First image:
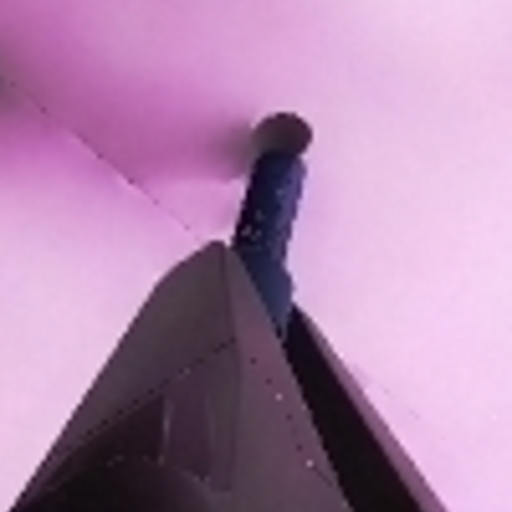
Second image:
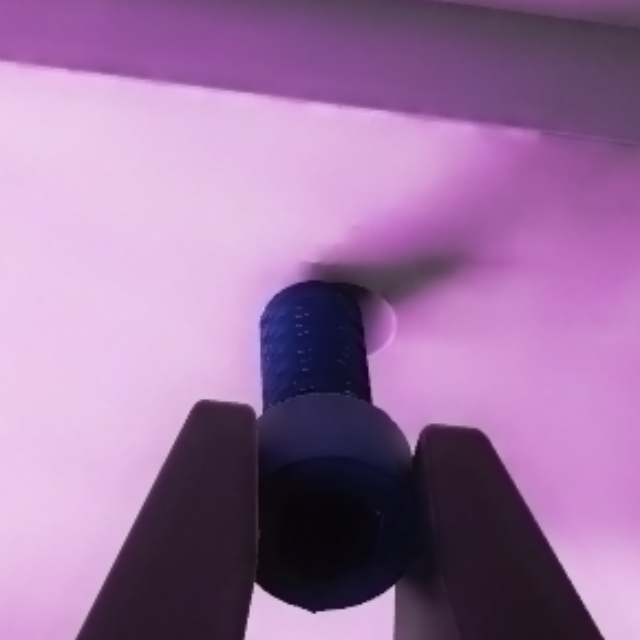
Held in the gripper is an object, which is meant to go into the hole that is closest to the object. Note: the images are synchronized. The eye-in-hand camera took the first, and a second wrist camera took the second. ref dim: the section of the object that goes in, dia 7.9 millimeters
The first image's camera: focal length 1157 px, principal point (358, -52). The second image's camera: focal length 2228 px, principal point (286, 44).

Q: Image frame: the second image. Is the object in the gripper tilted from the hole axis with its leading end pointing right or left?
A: left

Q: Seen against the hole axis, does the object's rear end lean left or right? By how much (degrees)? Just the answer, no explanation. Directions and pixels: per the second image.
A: 3° right

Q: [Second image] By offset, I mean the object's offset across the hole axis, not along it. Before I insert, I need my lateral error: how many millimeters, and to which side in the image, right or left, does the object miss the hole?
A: 2.1 mm, left

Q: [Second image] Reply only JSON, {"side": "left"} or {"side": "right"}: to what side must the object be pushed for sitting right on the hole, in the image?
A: {"side": "right"}

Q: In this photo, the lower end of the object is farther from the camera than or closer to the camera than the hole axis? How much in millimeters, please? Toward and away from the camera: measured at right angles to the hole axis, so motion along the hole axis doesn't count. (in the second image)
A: 2.8 mm closer

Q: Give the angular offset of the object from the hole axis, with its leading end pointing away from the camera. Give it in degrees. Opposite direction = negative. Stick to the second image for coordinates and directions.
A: 17
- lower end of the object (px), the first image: (280, 166)
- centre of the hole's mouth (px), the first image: (281, 137)
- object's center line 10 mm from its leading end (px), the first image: (266, 220)
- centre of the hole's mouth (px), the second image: (337, 323)
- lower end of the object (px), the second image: (311, 322)
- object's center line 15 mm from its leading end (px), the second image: (319, 428)
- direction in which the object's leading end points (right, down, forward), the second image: [-0.03, -0.38, 0.92]
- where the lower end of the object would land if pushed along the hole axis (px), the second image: (311, 298)
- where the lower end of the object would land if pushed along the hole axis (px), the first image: (279, 156)
